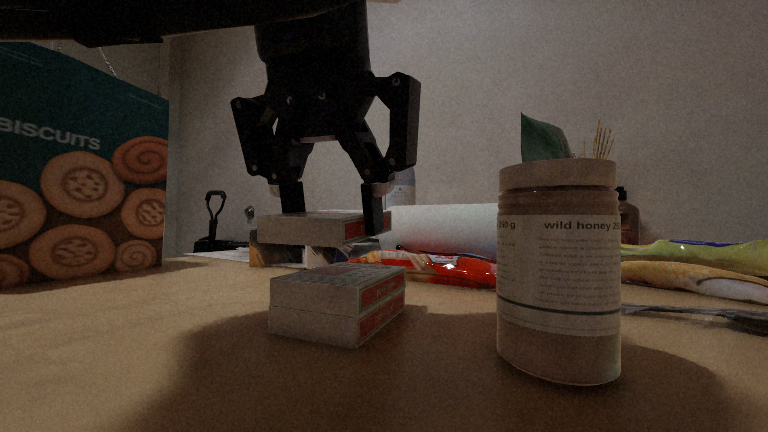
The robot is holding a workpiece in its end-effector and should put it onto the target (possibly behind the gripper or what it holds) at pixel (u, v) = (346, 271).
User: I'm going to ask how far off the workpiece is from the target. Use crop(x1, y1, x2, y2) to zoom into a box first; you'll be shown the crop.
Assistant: crop(220, 130, 470, 380)
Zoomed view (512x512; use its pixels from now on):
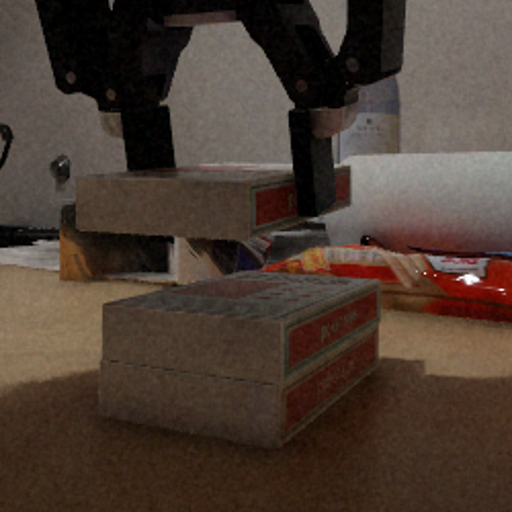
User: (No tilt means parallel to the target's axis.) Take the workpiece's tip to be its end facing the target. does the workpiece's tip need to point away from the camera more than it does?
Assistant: no
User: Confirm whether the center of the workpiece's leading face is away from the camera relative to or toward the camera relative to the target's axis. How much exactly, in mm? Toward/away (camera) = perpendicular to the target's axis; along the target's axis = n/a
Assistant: Hard to tell from this view: probably between 0 mm and 20 mm away. A closer look or another angle would help.
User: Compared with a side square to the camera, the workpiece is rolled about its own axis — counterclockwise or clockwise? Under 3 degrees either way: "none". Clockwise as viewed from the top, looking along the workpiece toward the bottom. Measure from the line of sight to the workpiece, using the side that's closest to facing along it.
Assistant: Clockwise
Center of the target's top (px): [259, 289]
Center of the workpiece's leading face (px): [231, 217]
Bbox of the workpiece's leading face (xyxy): [75, 201, 352, 241]
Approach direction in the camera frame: [-0.01, 1.00, -0.02]
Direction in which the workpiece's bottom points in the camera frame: [0.01, 1.00, 0.07]
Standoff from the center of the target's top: 26 mm
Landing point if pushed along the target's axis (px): [230, 286]
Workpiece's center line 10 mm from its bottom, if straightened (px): [231, 190]
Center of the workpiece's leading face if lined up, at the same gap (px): [260, 218]
